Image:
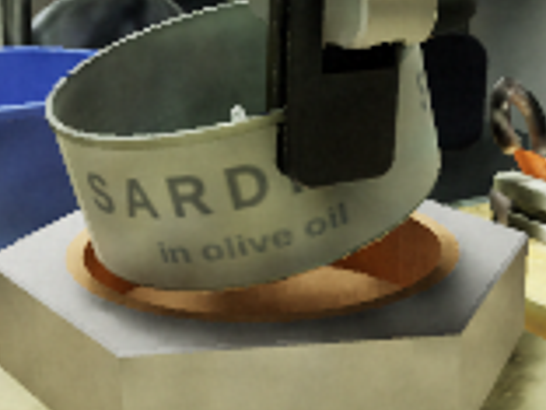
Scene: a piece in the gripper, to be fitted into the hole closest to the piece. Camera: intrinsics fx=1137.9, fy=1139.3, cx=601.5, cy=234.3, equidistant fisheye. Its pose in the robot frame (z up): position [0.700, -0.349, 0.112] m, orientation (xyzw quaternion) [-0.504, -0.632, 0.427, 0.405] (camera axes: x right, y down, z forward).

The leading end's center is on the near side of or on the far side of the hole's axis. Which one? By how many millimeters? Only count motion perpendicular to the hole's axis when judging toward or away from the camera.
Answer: Can't tell exactly from this view: probably between 6.0 mm to the near side and 4.0 mm to the far side. I'd look again from closer, or from another side.

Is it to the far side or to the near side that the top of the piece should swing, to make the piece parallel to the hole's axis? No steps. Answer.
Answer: Far side

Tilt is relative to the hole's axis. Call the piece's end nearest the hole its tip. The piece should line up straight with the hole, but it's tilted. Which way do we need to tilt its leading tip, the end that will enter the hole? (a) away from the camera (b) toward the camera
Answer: b

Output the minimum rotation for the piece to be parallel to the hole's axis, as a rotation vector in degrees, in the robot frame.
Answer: [-8, -13, 0]

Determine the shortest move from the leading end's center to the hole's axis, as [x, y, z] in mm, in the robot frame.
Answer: [0.7, -0.6, 0.0]

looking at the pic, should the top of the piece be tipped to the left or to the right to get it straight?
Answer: right

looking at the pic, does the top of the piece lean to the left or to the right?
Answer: left

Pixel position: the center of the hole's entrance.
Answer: [262, 244]

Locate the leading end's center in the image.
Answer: [265, 197]

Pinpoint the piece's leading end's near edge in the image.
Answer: [274, 285]

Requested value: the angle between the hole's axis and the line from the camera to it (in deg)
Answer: 71°

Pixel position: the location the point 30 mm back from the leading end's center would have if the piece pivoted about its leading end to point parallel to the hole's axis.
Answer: [266, 66]

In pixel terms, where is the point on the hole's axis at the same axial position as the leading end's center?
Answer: [261, 198]

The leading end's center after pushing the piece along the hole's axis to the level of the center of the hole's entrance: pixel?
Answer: [266, 243]
